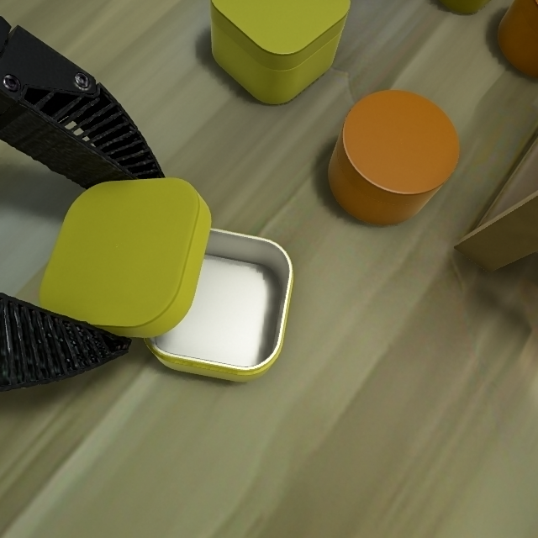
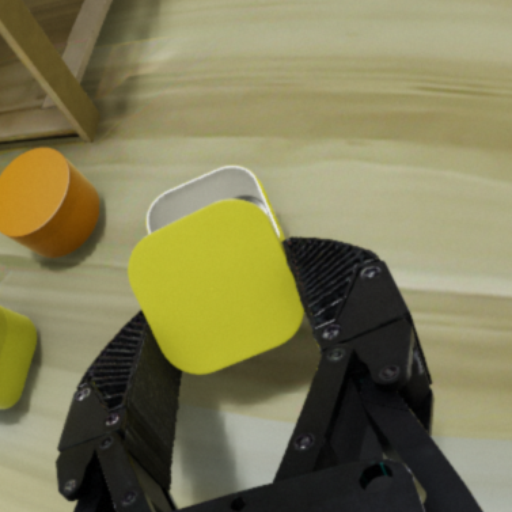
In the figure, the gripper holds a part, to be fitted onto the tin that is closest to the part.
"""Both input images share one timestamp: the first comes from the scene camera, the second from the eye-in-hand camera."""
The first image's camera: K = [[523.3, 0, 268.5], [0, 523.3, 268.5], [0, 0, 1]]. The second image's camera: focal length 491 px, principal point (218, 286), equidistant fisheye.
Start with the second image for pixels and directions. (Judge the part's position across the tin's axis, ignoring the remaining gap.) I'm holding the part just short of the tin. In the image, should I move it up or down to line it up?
up
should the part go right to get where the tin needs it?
no
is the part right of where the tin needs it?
yes
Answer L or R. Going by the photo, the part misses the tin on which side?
R
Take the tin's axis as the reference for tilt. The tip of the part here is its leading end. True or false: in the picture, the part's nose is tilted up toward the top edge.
True
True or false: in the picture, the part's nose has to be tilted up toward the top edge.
False
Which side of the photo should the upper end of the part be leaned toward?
The left.
